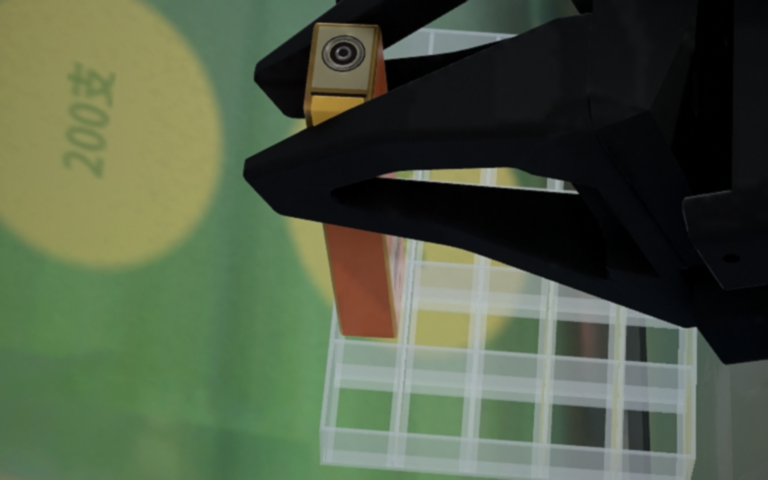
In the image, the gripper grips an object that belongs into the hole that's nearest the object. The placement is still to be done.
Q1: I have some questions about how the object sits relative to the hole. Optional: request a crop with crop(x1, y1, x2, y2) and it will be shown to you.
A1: crop(280, 180, 490, 390)
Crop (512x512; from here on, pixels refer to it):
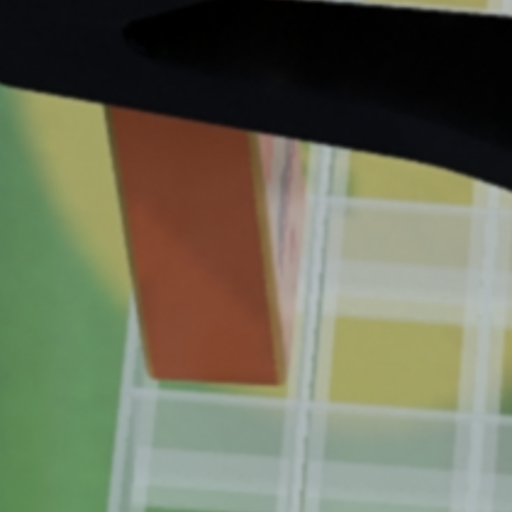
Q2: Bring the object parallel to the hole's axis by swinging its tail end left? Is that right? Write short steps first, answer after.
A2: Bottom at (227, 289)
20 mm back along its center line: (210, 165)
If it were straight, that would be at (229, 149)
The difference has a component of 18.7 px left
At about 13.07 px/mm, that's 18.7 / 13.07 = 1.4 mm
Its tail end leans asin(1.4 / 20) = 4° that way, so its bottom points right
=> no
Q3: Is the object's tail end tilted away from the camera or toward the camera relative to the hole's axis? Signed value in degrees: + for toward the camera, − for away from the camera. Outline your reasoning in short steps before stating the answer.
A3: If it were straight, the object would be seen about 32° from end-on
It's seen about 29° from end-on
Its tail end leans 32 - 29 = 3° toward the camera, so its bottom points away from the camera
=> 3
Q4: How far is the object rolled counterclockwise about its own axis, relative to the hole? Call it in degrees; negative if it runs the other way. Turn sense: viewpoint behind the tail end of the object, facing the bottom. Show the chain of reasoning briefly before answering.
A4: Across its bottom, its midline runs from (156, 285) to (297, 292)
Matched to the hole, that would run from (156, 287) to (297, 291)
So it's rolled about 2° clockwise
=> -2
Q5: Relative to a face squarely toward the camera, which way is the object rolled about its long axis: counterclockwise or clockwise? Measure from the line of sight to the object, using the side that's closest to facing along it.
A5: clockwise
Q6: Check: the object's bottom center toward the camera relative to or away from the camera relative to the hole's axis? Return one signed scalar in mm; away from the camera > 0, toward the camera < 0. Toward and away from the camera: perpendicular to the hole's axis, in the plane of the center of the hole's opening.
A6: -0.6
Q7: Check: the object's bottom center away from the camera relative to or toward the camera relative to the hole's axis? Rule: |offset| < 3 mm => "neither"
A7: neither
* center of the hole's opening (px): (226, 293)
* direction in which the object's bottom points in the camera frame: [0.06, 0.49, 0.87]
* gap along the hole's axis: 1.5 mm
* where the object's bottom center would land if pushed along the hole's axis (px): (226, 299)
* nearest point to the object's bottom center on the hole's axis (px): (226, 283)
